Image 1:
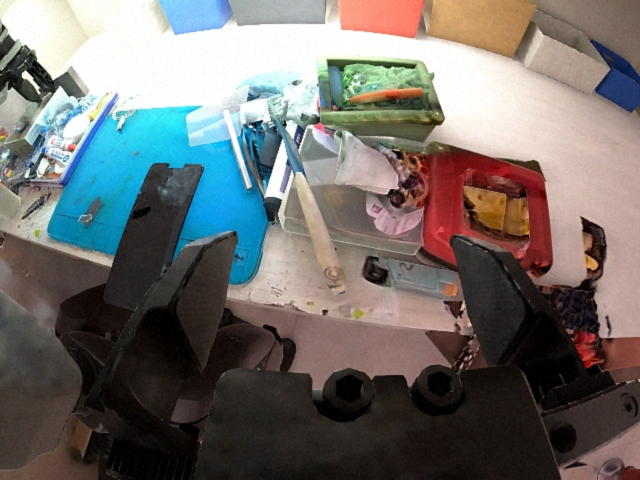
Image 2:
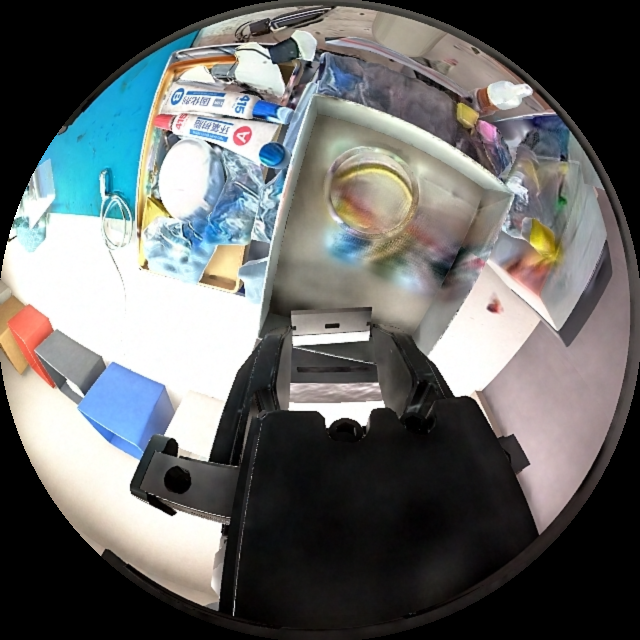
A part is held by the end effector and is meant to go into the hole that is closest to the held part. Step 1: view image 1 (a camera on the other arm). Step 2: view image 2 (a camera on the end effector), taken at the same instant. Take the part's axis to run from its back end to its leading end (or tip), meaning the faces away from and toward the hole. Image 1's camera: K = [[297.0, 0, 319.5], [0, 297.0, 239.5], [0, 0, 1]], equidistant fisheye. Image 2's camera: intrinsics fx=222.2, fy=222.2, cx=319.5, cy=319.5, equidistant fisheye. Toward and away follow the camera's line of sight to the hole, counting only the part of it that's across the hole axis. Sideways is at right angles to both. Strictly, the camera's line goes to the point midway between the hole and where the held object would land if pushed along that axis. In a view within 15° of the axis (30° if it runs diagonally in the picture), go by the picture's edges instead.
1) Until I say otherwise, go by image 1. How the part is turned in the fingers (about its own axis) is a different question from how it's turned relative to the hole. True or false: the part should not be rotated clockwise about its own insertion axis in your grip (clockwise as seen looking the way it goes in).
False
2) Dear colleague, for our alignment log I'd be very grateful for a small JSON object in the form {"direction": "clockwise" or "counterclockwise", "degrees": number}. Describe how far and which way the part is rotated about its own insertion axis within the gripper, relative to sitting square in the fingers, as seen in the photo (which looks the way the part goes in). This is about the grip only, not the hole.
{"direction": "counterclockwise", "degrees": 6}
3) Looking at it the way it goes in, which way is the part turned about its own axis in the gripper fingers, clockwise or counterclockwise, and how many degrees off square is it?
6° counterclockwise
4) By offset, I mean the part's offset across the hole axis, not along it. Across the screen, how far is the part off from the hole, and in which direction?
2.6 mm to the right
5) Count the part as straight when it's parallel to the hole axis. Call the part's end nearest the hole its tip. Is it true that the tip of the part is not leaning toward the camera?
No
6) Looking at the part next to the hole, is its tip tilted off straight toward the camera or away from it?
Its tip is tilted off toward the camera.
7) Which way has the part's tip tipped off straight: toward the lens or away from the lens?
Toward the lens, by 3°.
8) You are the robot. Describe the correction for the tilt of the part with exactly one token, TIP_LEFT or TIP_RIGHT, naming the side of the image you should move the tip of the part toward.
TIP_RIGHT
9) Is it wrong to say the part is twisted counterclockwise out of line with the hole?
No
